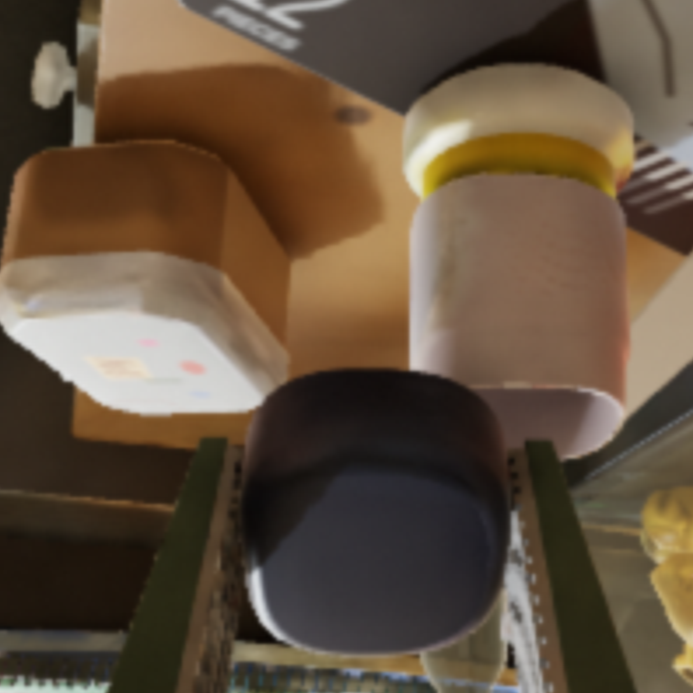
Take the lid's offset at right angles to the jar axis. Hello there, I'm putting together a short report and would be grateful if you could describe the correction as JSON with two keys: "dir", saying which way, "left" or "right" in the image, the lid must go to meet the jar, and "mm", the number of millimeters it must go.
{"dir": "right", "mm": 26.1}
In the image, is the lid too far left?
Yes
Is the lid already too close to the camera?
Yes
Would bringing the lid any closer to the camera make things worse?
Yes
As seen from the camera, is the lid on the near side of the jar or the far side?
near
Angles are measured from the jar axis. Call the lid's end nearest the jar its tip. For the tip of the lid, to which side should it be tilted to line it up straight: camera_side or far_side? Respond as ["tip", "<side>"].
["tip", "camera_side"]
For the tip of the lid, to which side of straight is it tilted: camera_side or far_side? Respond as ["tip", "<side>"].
["tip", "far_side"]
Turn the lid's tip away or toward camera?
toward
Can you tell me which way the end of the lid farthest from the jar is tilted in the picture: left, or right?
Right
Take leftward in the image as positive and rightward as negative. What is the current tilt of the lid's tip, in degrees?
3.2°
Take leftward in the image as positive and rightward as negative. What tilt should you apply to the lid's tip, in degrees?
-3.2°
